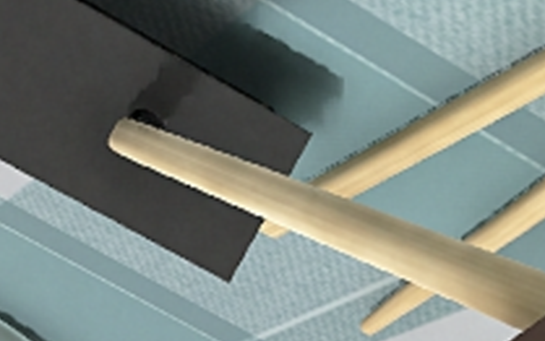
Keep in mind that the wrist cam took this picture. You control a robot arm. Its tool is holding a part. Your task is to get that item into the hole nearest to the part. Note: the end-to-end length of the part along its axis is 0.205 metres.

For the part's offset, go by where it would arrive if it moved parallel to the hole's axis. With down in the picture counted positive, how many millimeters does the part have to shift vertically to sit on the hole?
-0.6 mm
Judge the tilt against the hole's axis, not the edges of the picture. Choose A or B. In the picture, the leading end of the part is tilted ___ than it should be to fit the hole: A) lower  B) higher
A
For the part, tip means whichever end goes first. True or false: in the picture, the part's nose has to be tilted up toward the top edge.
True
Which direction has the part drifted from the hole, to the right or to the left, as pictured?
It has drifted to the left.
